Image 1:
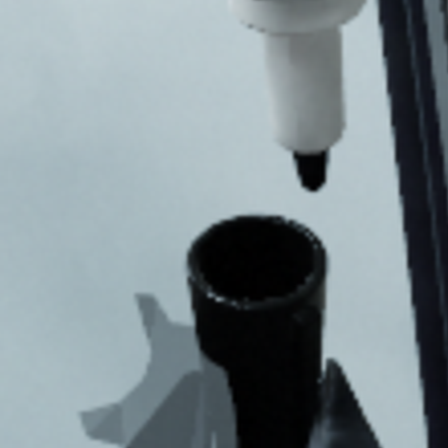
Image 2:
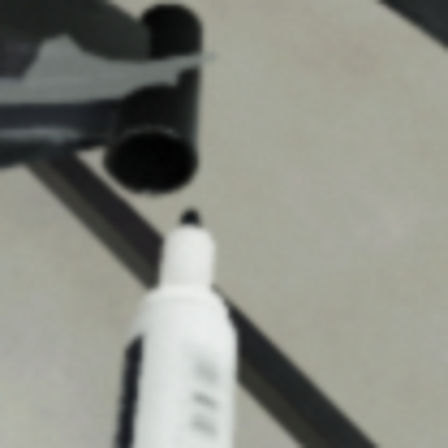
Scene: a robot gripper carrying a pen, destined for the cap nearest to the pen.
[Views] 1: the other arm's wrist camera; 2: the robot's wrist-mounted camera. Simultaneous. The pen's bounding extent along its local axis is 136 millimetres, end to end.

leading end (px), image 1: (313,189)
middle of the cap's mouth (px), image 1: (256,257)
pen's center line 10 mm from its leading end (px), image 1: (307,112)
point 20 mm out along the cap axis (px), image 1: (251,92)
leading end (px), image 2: (191,211)
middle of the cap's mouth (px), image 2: (151,163)
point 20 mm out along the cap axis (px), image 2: (139,258)
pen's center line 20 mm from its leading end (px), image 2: (183,301)
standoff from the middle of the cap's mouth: 3 mm
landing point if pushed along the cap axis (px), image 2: (192,198)
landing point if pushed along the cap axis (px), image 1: (313,210)
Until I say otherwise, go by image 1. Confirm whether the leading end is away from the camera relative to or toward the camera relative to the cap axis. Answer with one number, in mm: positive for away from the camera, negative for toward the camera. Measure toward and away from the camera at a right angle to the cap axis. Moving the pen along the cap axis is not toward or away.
7
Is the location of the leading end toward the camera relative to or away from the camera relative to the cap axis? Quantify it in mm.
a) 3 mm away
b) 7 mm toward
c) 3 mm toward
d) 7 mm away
d
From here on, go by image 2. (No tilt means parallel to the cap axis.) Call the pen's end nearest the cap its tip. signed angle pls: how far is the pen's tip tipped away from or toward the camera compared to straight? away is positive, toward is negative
+4°
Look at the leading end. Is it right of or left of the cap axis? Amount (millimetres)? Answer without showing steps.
right, 7 mm
